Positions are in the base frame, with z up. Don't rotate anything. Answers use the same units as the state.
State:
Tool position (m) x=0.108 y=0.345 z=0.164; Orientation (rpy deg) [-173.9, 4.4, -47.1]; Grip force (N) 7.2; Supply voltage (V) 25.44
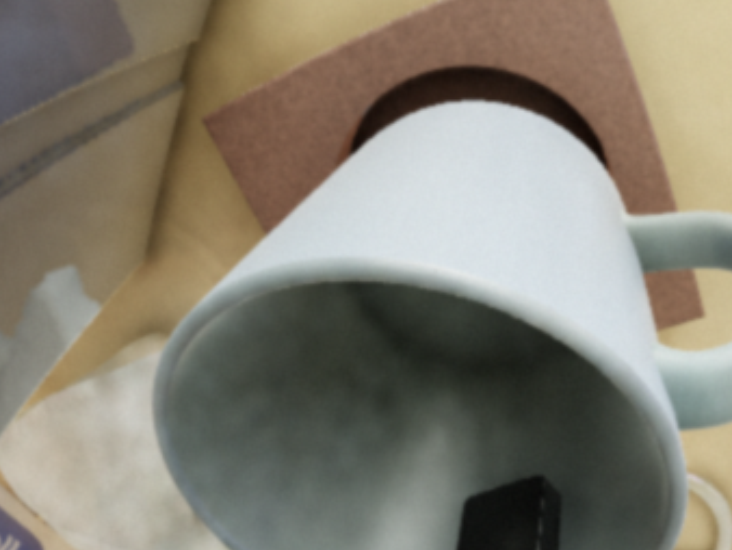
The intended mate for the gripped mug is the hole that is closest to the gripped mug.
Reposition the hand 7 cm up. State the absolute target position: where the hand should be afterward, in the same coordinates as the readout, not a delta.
x=0.108 y=0.345 z=0.234
